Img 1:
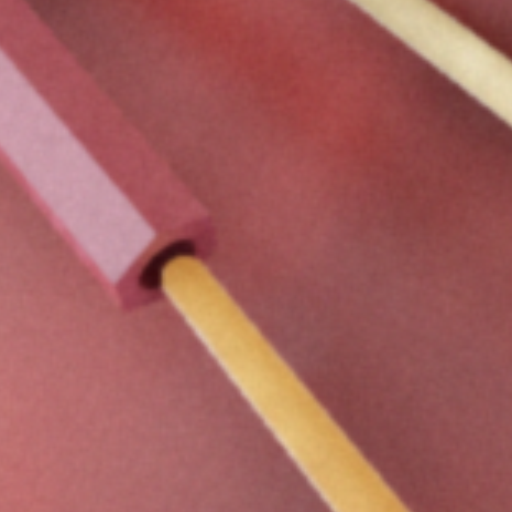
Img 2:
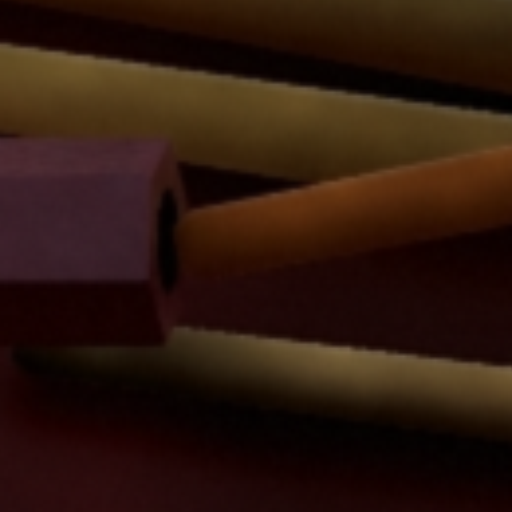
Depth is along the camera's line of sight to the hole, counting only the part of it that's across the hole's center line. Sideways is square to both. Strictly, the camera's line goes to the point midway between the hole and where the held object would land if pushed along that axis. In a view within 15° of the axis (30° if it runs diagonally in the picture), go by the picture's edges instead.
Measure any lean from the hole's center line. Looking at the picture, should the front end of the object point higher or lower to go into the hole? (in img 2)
higher

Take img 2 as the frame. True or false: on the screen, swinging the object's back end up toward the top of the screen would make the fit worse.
True

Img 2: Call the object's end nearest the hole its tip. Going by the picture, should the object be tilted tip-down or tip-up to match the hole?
tip-up
